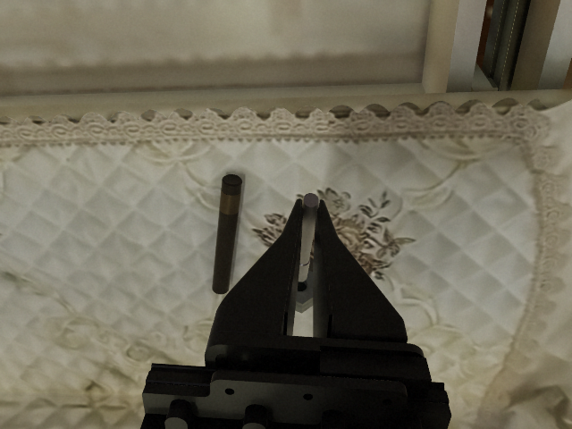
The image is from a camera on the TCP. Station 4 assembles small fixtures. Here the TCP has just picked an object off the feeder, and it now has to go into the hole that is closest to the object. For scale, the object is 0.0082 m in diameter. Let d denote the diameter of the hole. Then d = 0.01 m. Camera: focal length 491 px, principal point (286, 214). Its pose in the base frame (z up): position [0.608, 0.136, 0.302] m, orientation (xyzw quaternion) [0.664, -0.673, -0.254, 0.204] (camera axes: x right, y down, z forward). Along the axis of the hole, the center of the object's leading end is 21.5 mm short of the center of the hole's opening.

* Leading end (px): (301, 275)
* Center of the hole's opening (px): (300, 284)
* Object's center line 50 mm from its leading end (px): (303, 258)
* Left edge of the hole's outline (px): (293, 284)
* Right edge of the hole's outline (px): (307, 285)
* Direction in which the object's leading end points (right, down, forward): [0.00, 0.32, 0.95]
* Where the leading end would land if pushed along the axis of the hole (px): (300, 284)
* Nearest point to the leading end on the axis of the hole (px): (300, 276)
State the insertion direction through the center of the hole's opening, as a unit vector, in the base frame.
[-0.87, 0.05, -0.48]
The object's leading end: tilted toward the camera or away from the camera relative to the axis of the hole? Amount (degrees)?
Away, 5°
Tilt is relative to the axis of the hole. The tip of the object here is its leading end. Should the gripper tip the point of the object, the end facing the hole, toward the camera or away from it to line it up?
Toward the camera
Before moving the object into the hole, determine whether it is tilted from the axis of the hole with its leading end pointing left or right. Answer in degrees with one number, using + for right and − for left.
-1
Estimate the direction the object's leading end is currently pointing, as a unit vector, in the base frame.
[-0.83, 0.06, -0.55]
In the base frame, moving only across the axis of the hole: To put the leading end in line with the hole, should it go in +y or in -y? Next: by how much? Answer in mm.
+y, 0.2 mm
